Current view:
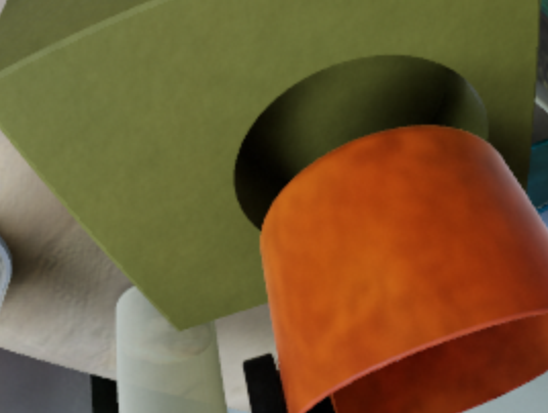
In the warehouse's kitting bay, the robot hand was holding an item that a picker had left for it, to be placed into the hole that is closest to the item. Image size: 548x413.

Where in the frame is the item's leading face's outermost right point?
(491, 163)
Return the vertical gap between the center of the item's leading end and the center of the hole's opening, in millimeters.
11.5
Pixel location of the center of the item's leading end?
(381, 205)
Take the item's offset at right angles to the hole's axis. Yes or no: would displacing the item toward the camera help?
Yes
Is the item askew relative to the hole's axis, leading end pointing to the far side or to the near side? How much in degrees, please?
6° to the near side
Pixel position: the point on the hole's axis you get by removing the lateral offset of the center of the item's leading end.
(379, 197)
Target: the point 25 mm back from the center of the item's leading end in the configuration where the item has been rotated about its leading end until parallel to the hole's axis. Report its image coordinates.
(412, 283)
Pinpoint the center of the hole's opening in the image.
(366, 167)
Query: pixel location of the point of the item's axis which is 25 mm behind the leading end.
(414, 289)
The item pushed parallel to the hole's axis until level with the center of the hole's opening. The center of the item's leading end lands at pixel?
(369, 175)
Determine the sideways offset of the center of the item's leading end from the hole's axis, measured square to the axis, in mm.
3.6
